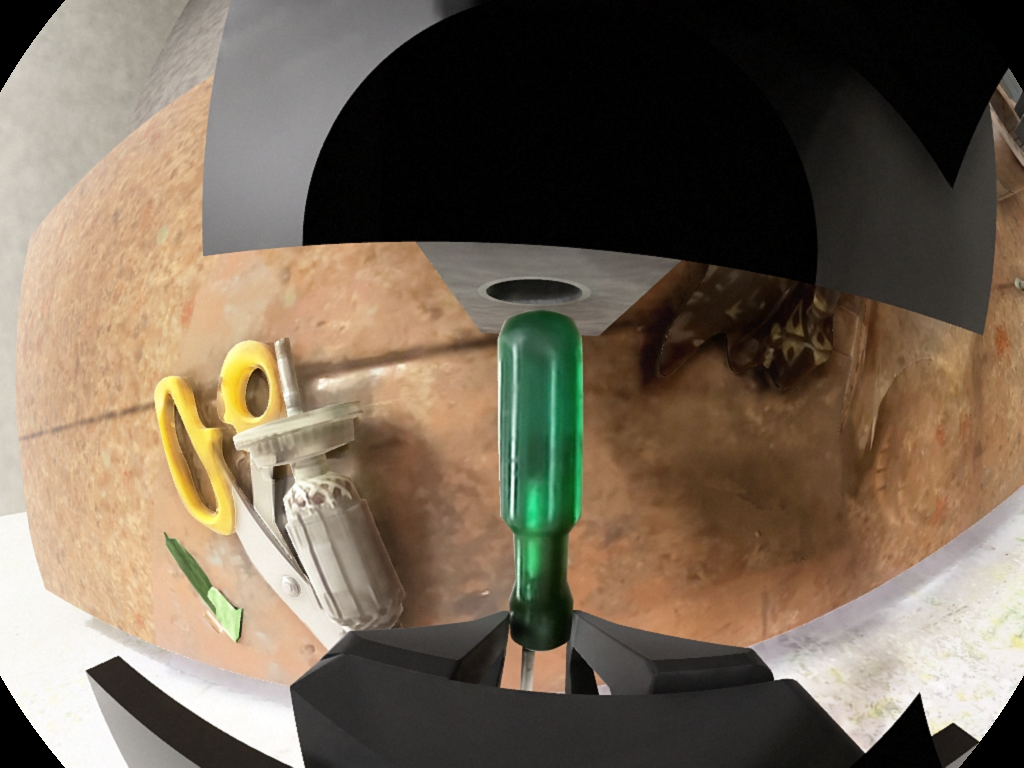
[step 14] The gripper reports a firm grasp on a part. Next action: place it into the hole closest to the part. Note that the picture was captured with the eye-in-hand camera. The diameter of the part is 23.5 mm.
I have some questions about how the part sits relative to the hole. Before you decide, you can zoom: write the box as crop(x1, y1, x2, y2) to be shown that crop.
crop(280, 270, 710, 700)
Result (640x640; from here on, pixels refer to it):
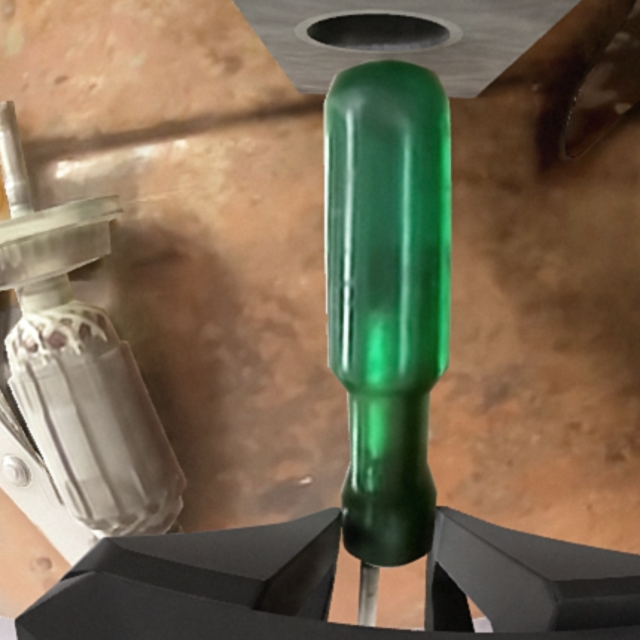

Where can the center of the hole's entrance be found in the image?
(378, 34)

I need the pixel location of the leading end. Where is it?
(386, 62)

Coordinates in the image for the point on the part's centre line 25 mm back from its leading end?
(387, 194)

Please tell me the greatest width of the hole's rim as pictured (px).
144

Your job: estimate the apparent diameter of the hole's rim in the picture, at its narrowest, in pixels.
37

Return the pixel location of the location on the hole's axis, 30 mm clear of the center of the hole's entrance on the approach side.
(375, 200)

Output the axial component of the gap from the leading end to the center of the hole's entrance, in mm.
4.0

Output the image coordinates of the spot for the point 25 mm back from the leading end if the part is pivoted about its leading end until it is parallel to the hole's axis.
(383, 194)

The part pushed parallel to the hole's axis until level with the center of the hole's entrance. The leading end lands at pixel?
(386, 42)

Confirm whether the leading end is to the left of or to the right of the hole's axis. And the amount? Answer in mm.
1.5 mm right

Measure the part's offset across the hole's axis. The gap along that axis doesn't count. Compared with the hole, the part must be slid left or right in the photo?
Left

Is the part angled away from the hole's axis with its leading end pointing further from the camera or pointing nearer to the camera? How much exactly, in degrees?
1° further

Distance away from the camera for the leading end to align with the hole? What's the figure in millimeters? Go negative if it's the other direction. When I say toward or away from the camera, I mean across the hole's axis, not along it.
-5.7

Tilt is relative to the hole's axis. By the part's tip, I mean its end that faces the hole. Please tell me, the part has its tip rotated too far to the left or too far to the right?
Too far to the left.
